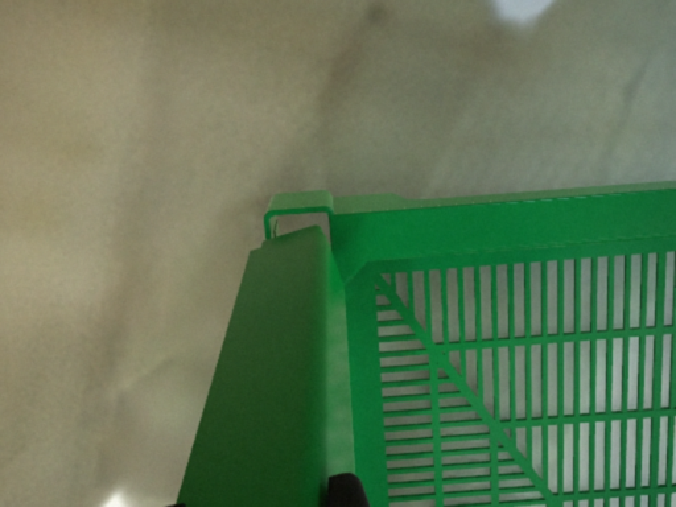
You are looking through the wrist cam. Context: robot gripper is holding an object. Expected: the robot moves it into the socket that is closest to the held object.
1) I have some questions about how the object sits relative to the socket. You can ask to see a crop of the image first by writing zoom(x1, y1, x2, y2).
zoom(200, 150, 410, 360)
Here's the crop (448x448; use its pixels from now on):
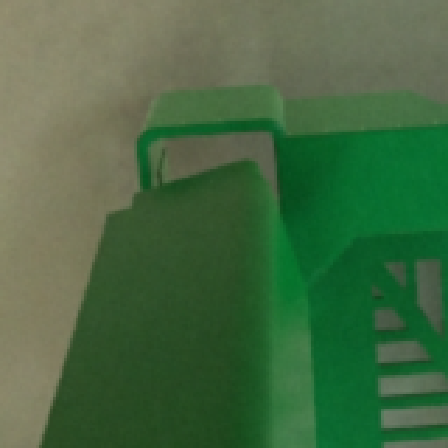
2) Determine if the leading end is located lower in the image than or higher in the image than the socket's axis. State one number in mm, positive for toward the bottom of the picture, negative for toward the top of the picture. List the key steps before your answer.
Leading end at [215, 231], socket at [215, 196]
Gap along the axis ≈ 7.2 mm
Pushed straight in, it lands at [216, 216]
Its miss has a component of 19.9 px toward the bottom of the picture
Scale that way ≈ 7.63 px/mm
Offset = 19.9 / 7.63 = 2.6 mm
Answer: 2.6
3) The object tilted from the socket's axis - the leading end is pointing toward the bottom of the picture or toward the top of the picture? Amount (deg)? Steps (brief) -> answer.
Leading end at [215, 231]
50 mm back along its center line: [197, 408]
If it were straight, that would be at [200, 370]
The difference has a component of 38.4 px toward the bottom of the picture
At about 10.06 px/mm, that's 38.4 / 10.06 = 3.8 mm
Its tail end leans asin(3.8 / 50) = 4° that way, so its leading end points toward the top of the picture
Answer: 4° up
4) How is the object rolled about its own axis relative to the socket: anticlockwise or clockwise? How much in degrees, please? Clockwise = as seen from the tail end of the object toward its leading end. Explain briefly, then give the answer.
Across its leading end, its midline runs from [155, 249] to [275, 212]
Matched to the socket, that would run from [152, 235] to [277, 226]
So it's rolled about 14° anticlockwise
Answer: 14° anticlockwise
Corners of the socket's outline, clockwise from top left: [146, 139], [274, 129], [283, 253], [158, 262]
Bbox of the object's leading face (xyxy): [134, 154, 294, 305]
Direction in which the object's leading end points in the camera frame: [-0.01, -0.33, 0.95]
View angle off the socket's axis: 14°
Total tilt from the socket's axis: 4°
